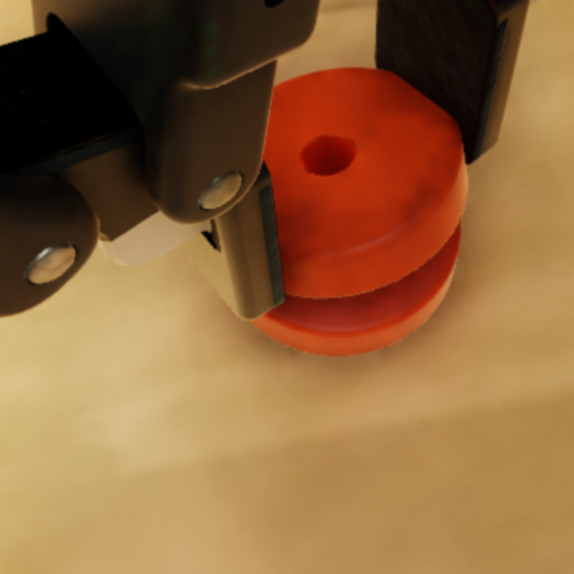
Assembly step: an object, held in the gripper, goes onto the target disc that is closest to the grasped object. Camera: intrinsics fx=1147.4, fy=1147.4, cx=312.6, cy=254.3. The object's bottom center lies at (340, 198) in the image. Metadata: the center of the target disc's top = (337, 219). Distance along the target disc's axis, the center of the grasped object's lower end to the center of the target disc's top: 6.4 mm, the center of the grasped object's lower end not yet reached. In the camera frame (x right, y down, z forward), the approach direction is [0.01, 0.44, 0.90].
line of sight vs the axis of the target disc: 28.0°
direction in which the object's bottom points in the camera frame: [0.20, 0.63, 0.75]
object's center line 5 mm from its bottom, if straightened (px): (340, 181)
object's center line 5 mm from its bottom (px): (333, 175)
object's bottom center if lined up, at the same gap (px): (338, 199)
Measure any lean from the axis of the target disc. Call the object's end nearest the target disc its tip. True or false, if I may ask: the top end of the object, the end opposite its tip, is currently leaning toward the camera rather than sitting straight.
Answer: False
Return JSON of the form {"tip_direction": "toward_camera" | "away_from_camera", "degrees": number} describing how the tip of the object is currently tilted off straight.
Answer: {"tip_direction": "toward_camera", "degrees": 13.2}
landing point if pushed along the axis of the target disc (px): (339, 219)
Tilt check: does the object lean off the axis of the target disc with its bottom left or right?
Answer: right
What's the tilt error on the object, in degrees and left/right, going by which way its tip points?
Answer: 11.3° right
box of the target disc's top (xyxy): [213, 115, 462, 334]
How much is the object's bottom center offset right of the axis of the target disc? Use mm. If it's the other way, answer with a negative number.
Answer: +0.3
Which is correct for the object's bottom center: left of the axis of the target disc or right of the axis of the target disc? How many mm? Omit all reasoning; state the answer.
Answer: right, 0.3 mm
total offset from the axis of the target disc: 0.3 mm
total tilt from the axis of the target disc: 17.4°
